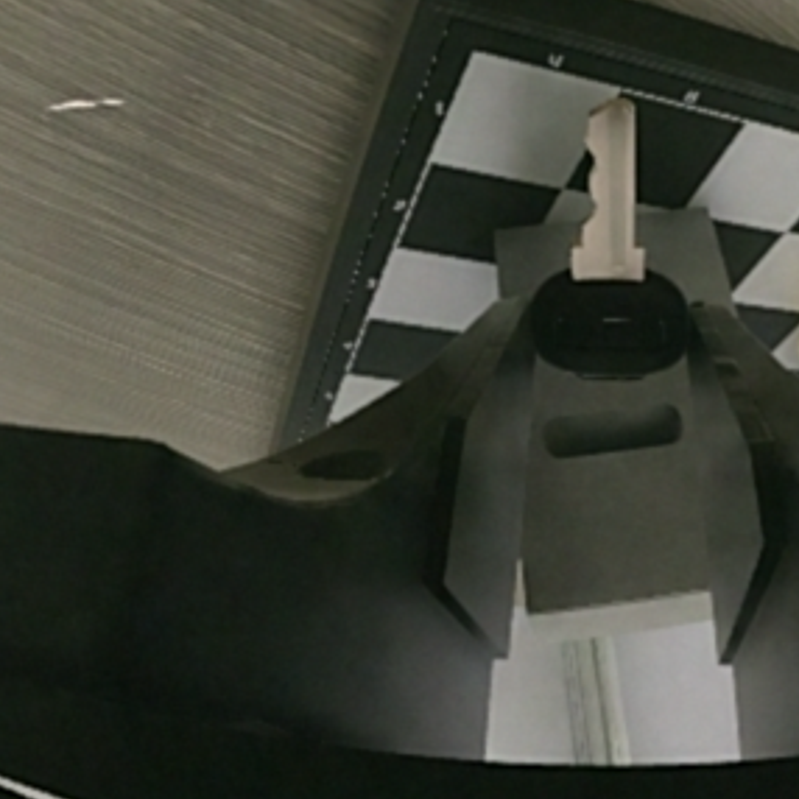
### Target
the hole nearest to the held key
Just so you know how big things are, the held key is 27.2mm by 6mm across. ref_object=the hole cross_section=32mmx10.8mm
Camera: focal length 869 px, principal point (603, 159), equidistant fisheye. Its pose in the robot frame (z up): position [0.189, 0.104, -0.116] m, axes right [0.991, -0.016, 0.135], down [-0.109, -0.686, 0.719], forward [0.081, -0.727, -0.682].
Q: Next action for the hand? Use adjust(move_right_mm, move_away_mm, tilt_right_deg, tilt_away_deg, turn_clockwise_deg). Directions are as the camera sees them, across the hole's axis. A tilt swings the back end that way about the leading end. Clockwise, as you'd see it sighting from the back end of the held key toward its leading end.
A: adjust(0.3, 8.0, 0, -2, -10)
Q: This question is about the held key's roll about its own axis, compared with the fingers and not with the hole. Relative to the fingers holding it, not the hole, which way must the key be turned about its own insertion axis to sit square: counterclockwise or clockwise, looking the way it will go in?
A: Counterclockwise
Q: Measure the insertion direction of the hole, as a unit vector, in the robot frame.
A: [0.00, -1.00, 0.00]
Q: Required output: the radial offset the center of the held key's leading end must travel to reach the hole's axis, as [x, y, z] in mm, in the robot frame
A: [1.3, 0.0, -7.9]
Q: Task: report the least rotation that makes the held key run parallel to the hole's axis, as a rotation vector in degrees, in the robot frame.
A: [2, 0, 0]
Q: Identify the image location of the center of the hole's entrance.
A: (613, 430)
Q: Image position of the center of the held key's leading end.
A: (610, 369)
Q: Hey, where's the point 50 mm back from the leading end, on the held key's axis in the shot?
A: (606, 178)
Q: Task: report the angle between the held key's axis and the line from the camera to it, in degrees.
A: 31°
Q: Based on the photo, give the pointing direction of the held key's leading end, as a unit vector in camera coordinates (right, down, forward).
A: [0.02, 0.71, 0.71]
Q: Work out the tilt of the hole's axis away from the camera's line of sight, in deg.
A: 25°
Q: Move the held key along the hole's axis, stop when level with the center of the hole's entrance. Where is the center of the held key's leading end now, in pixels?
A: (612, 462)
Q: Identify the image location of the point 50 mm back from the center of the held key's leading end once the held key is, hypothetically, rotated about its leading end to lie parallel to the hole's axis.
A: (606, 186)
